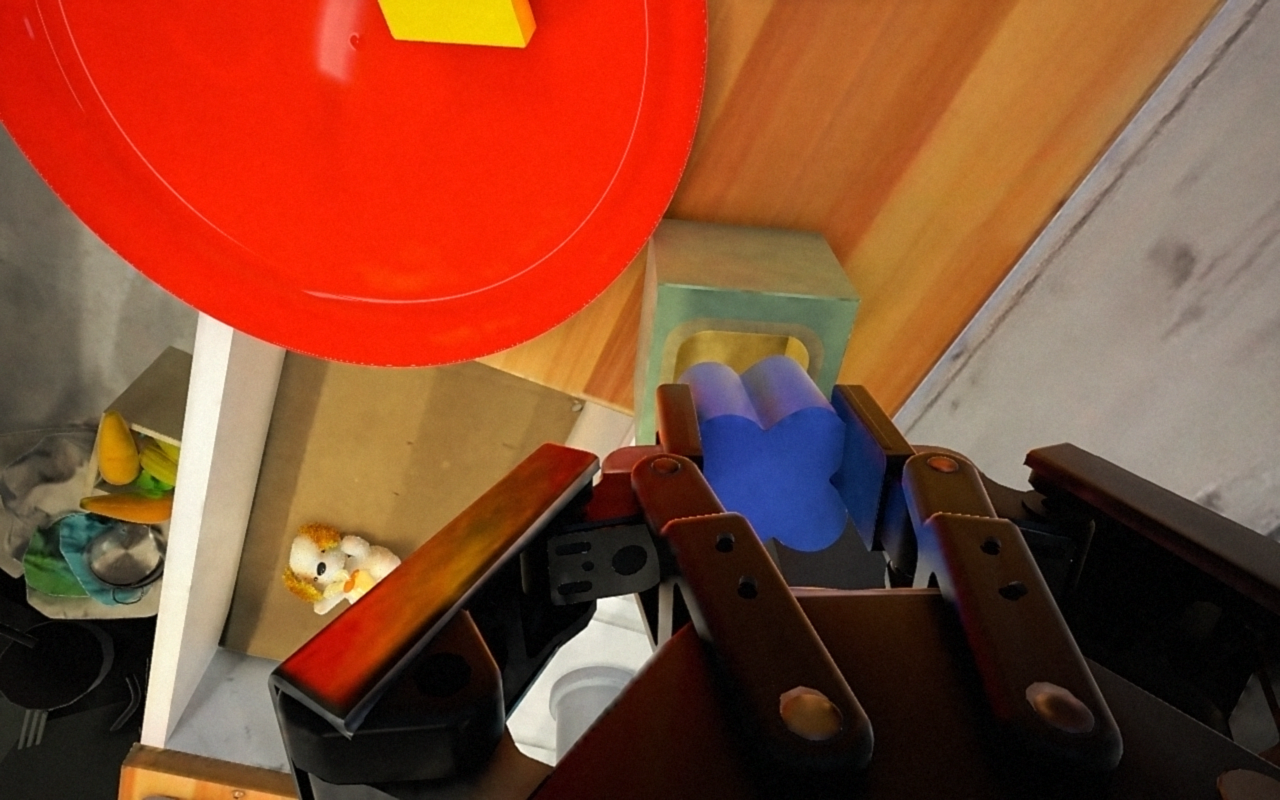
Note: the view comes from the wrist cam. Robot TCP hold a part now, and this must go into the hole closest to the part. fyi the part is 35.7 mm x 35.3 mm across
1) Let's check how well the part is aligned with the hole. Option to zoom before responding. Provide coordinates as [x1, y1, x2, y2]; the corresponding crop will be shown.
[550, 270, 950, 670]
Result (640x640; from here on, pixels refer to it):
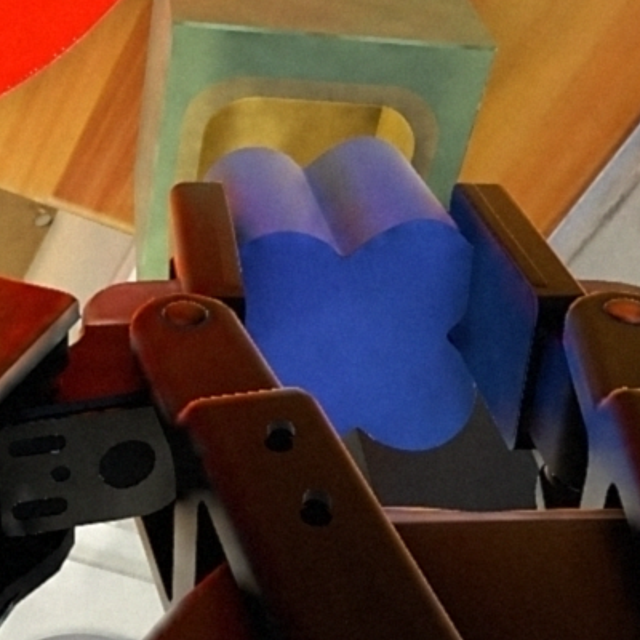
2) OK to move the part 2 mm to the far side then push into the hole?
No. That move goes the wrong way. Tilt the part's back end 4° left and 14° to the far side, pivoting on its leading end. Twist it 10° clockwise, as seen from its back end. Move the part 2 mm to the near side. Then slide it straight in.
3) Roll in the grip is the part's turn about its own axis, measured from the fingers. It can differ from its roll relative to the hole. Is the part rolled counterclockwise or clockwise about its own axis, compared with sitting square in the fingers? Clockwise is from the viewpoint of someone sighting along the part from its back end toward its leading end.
Counterclockwise
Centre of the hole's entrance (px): x=298, y=192
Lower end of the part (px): x=308, y=240
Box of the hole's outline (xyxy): [182, 91, 424, 282]
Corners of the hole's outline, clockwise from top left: x=208, y=91, x=424, y=108, x=378, y=282, x=182, y=268
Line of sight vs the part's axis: 23°
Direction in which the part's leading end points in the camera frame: [-0.02, -0.34, 0.94]
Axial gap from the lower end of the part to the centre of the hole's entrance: 12 mm
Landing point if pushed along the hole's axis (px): x=299, y=202
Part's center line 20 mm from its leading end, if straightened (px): x=325, y=316
